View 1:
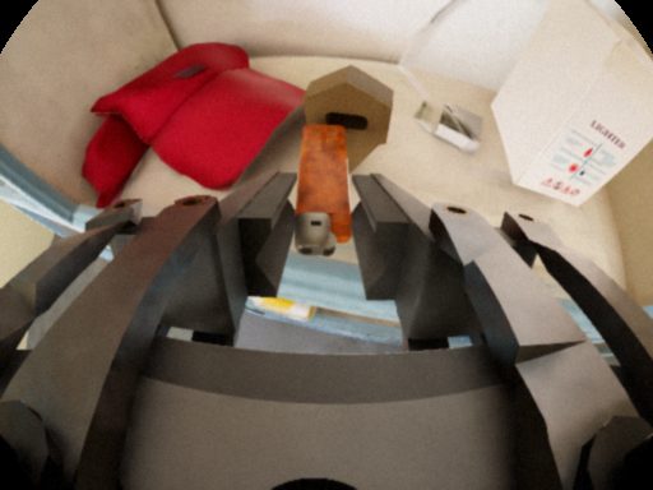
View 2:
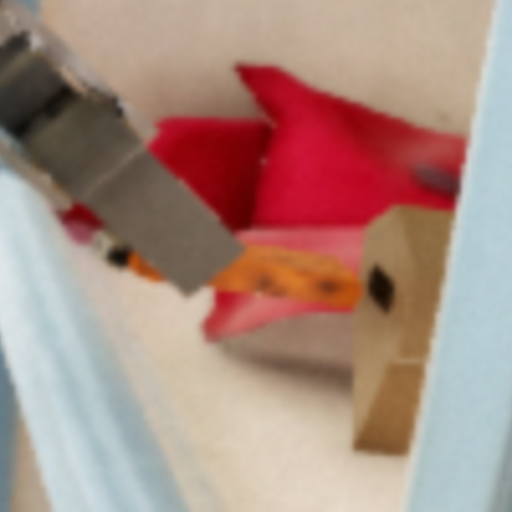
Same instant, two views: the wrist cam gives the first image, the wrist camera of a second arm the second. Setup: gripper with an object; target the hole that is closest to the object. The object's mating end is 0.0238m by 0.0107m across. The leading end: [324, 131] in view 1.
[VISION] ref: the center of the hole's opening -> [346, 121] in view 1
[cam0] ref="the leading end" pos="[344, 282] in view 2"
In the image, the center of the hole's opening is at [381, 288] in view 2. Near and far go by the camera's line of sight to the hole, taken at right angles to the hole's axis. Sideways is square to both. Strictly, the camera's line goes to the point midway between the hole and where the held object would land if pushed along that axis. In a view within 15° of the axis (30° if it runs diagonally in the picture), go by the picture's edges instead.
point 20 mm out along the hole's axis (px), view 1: [340, 145]
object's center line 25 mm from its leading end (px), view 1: [323, 160]
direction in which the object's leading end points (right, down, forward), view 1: [0.00, -0.88, 0.48]
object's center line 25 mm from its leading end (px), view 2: [270, 271]
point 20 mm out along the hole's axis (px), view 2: [314, 282]
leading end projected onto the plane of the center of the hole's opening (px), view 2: [369, 285]
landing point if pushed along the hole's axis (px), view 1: [326, 122]
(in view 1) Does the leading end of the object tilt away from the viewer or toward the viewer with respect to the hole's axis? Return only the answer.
away
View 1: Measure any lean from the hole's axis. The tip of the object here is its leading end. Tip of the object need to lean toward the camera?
Yes
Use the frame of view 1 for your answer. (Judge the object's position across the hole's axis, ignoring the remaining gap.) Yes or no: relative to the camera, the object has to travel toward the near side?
Yes
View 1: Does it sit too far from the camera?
Yes.
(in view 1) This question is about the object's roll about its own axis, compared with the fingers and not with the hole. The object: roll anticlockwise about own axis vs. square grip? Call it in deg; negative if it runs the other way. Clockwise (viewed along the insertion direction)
-1
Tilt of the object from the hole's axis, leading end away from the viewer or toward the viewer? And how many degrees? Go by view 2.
14° away
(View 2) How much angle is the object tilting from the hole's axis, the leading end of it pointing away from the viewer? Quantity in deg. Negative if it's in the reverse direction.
14
